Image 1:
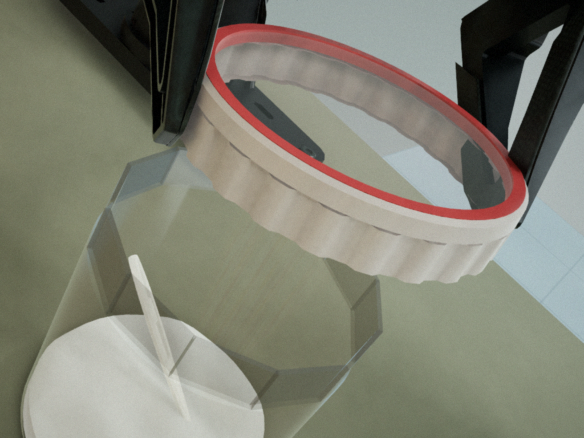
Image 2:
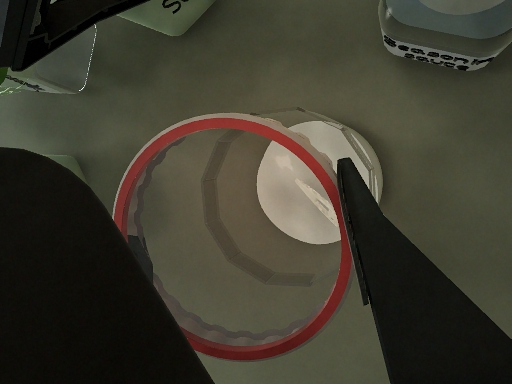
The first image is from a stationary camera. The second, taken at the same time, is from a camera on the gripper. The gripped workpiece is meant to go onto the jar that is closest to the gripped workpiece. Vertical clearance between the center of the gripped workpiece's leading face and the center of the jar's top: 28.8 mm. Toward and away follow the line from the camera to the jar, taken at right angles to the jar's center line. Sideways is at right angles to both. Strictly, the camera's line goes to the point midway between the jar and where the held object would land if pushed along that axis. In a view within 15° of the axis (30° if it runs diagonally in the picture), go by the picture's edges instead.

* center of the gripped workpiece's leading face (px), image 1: (340, 163)
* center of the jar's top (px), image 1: (255, 247)
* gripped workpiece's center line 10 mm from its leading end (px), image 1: (357, 130)
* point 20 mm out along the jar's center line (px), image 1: (291, 192)
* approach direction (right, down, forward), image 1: [-0.47, 0.70, 0.53]
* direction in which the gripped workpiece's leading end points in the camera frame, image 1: [-0.38, 0.77, 0.51]
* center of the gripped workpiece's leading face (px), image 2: (237, 232)
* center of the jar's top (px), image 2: (280, 199)
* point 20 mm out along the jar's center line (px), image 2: (265, 206)
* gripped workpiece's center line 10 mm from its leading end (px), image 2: (229, 239)
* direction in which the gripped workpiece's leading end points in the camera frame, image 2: [0.25, -0.16, 0.96]
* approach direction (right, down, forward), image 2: [0.36, -0.11, 0.93]
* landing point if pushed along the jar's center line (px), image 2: (263, 218)
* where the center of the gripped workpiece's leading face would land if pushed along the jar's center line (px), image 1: (286, 242)

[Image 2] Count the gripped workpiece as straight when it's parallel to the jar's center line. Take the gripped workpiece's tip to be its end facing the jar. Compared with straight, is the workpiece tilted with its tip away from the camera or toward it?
It's tilted with its tip away from the camera.

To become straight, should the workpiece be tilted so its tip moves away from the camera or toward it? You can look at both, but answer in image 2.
It should be tilted so its tip moves toward the camera.

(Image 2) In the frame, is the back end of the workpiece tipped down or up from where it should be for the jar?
down

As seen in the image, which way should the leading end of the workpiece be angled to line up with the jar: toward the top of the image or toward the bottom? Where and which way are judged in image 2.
bottom

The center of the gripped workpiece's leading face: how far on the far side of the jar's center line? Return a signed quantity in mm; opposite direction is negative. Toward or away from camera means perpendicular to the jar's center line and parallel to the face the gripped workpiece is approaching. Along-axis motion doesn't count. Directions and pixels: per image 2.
11.1

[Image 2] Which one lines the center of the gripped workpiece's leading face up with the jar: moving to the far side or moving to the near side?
near side

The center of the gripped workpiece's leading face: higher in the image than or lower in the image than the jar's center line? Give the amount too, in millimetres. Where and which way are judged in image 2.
4.1 mm lower

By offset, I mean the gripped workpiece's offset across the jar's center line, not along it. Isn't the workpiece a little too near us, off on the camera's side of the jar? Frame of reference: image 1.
No

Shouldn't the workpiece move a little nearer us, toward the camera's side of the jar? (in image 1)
Yes
